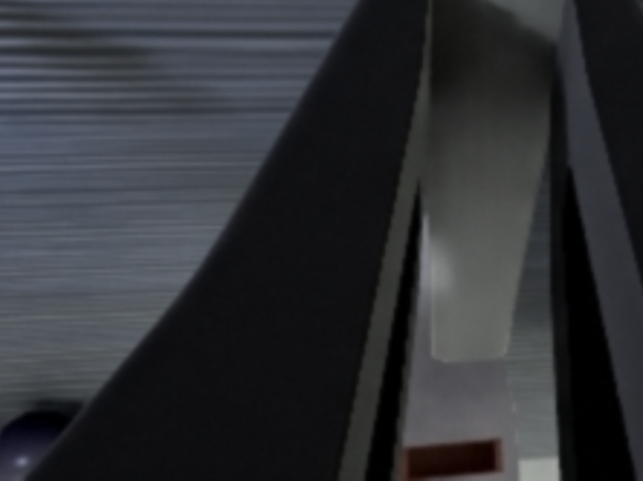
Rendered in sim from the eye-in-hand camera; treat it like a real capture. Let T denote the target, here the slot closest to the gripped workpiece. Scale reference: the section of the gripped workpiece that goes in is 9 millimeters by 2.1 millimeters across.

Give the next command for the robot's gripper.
Twist the gripped workpiece 2° anticlockwise, as seen from its rear end. Move the gripped workpiece 0.7 mm to the left and 3.6 mm nearer to the camera. Then push it straight in.
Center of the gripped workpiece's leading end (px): (468,352)
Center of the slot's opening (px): (451,460)
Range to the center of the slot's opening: 14.8 cm
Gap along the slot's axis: 19.2 mm
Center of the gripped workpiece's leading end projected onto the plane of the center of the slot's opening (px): (460,426)
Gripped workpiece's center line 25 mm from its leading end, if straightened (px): (481,229)
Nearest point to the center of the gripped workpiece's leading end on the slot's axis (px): (458,387)
